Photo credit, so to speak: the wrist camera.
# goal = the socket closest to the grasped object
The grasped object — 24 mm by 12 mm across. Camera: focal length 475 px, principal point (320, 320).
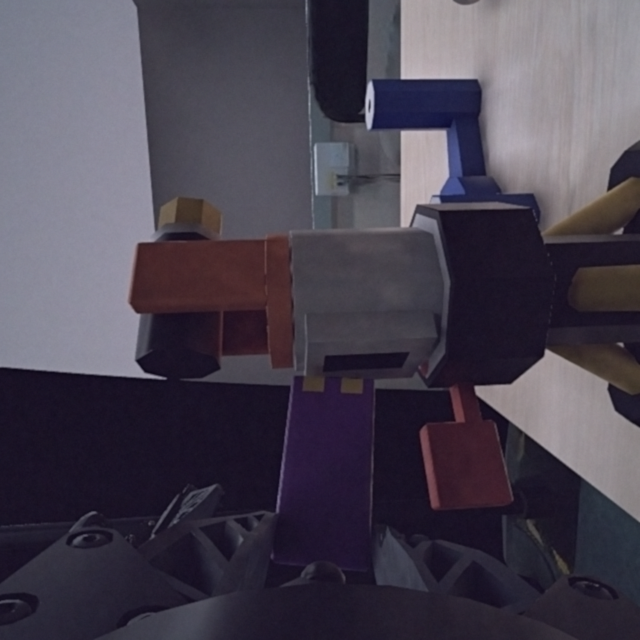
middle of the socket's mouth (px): (365, 362)
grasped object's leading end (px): (334, 383)
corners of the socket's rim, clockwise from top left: (324, 355), (411, 351), (402, 368), (322, 372)
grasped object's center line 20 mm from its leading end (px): (329, 450)
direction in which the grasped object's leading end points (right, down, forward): [0.08, -0.88, 0.47]
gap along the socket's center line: 5.2 mm
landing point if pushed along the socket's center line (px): (333, 366)
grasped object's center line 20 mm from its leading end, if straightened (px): (340, 450)
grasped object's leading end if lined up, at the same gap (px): (367, 378)

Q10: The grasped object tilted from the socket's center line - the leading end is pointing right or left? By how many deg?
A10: 8° right

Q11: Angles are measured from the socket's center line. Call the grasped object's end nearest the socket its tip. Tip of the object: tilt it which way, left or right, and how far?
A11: 8° to the left

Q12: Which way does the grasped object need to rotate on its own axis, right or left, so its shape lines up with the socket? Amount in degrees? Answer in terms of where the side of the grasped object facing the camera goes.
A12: 8° right

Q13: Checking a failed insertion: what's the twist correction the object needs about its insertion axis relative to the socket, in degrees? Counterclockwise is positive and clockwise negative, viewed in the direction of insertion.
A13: -8°

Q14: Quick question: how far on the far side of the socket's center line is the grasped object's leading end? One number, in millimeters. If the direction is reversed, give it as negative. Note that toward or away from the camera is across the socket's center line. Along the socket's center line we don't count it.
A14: 1.2

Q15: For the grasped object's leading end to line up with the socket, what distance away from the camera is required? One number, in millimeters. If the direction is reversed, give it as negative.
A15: -1.2

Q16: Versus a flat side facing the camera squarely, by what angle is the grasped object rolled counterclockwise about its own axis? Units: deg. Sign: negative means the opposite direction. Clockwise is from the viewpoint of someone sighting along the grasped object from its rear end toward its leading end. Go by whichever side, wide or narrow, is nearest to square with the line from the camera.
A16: 5

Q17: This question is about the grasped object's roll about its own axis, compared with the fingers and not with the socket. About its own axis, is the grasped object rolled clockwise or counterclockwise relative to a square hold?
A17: counterclockwise

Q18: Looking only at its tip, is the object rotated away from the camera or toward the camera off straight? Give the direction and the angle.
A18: Away from the camera, 2°

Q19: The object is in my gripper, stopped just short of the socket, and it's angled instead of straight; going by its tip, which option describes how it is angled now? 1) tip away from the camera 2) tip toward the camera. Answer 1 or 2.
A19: 1
